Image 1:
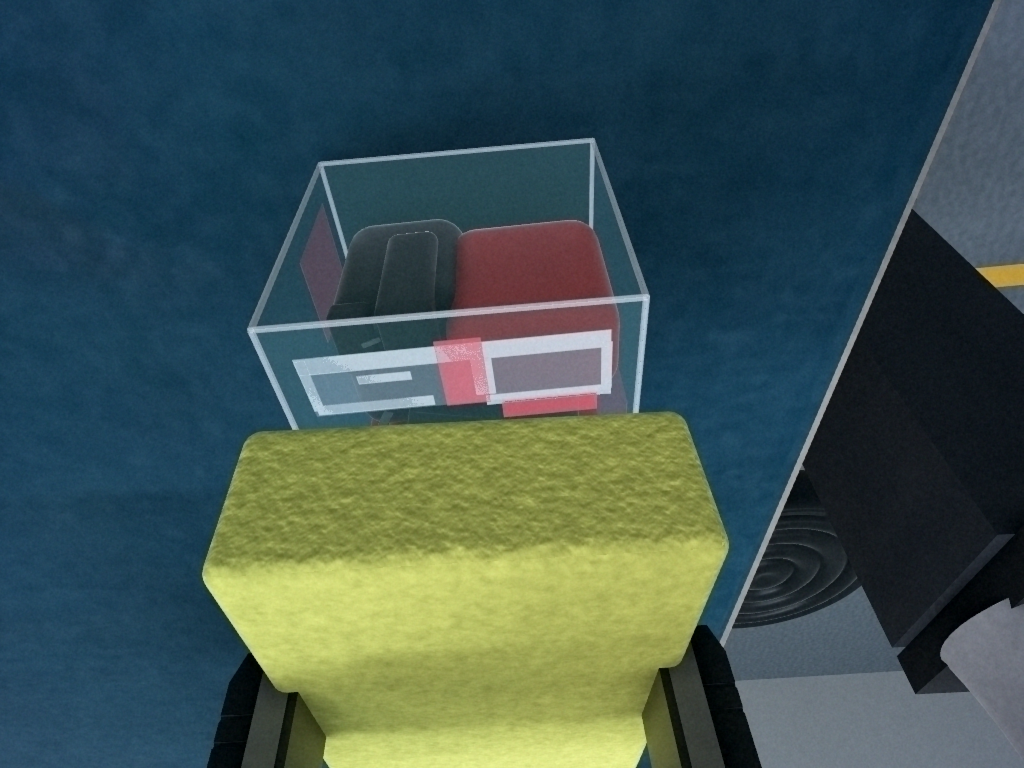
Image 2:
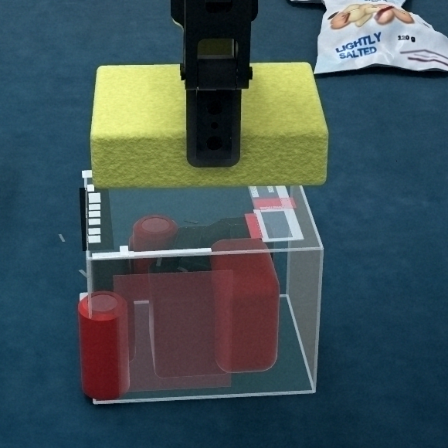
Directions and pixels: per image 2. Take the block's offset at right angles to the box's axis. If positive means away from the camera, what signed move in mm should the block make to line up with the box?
+0.9 mm
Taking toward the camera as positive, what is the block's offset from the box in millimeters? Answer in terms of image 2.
0.9 mm
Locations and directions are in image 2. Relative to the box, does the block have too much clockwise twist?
Yes.
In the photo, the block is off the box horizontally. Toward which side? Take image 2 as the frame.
The right side
